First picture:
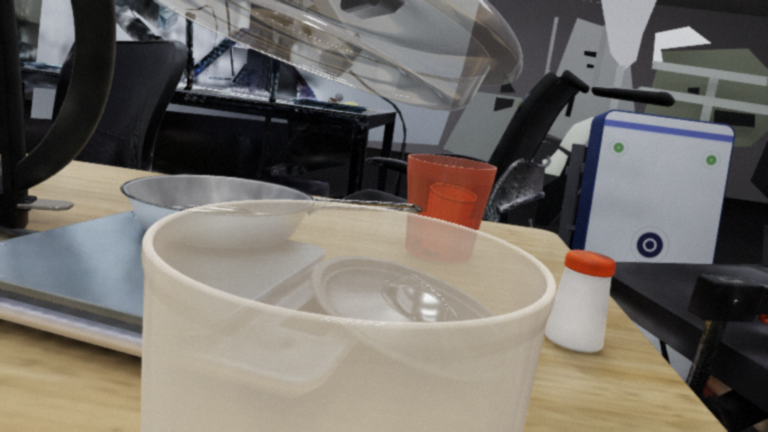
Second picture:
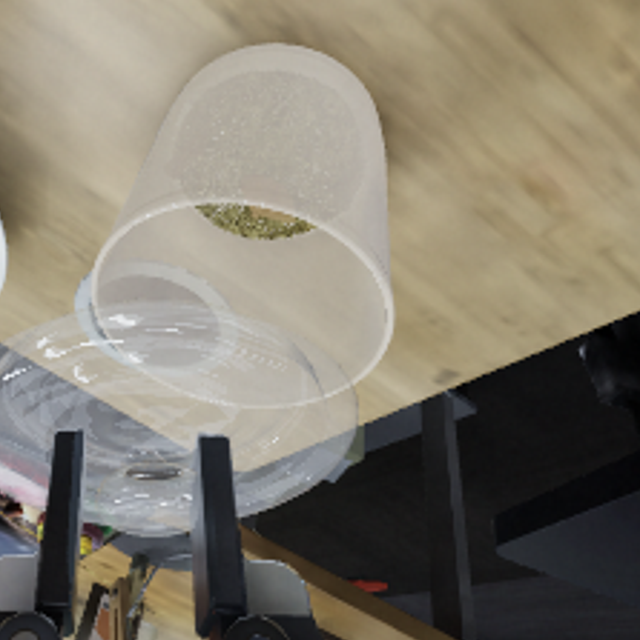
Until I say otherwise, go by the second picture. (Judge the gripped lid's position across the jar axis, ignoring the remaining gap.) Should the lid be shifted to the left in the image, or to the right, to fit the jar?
It should be shifted to the right.
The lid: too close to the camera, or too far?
Too close
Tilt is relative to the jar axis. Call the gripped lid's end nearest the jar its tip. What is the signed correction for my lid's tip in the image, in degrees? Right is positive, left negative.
14.2°
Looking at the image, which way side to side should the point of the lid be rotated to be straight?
Right
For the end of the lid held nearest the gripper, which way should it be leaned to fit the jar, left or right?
left
